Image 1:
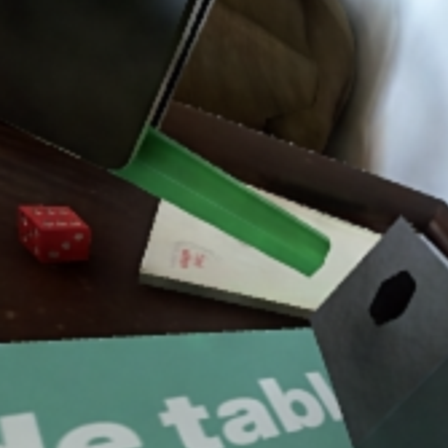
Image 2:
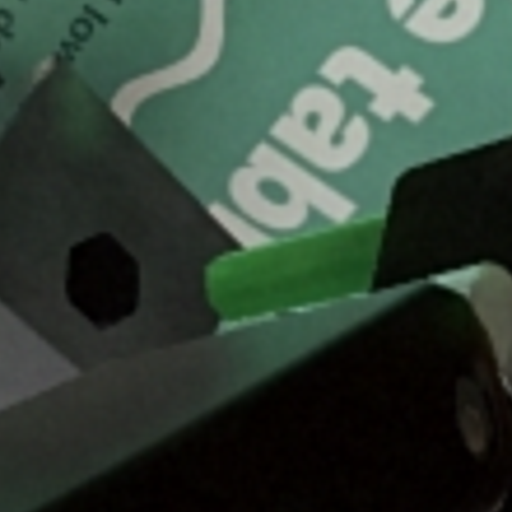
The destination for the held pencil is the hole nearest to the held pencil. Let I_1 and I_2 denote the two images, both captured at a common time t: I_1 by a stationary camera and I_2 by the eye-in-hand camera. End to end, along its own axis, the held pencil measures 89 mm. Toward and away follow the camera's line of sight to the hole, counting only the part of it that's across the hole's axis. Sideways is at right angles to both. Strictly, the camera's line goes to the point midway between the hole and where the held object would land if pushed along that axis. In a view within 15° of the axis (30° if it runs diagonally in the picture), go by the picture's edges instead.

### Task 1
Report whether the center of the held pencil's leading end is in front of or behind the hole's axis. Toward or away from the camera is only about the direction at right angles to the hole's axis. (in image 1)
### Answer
behind
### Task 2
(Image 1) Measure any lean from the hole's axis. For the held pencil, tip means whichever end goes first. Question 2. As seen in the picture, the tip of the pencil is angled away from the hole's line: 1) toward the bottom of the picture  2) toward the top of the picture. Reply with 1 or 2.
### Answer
2
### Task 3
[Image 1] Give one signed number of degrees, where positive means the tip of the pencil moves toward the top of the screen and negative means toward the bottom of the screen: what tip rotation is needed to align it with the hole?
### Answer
-5
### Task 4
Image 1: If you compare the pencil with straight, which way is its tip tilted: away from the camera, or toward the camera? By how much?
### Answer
Toward the camera, 8 degrees
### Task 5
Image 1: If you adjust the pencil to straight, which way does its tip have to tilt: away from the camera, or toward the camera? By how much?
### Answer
Away from the camera, 8 degrees
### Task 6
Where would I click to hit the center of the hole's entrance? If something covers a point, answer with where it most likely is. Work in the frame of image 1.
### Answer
(391, 297)
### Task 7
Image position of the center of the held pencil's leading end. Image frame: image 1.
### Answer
(319, 257)
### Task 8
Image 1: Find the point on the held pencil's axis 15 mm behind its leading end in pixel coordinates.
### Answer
(239, 211)
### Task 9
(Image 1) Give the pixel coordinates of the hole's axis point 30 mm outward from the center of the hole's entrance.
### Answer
(246, 192)
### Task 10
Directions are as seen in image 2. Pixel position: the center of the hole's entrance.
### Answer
(103, 280)
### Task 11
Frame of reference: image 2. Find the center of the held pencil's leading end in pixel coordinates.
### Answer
(226, 289)
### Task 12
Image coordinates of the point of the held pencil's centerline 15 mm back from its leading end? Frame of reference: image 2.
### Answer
(324, 265)
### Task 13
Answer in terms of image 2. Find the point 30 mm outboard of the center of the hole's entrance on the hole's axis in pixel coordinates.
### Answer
(267, 233)
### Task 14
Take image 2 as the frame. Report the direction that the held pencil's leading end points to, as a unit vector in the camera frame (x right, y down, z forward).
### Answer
[-0.90, 0.23, 0.36]
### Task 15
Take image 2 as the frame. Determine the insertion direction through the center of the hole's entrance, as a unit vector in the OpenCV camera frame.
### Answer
[-0.83, 0.22, 0.51]
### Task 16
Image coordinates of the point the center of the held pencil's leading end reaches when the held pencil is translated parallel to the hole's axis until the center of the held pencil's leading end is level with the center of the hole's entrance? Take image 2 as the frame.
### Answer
(169, 303)
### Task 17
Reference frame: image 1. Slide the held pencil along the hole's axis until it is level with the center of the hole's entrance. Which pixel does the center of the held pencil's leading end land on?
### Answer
(363, 287)
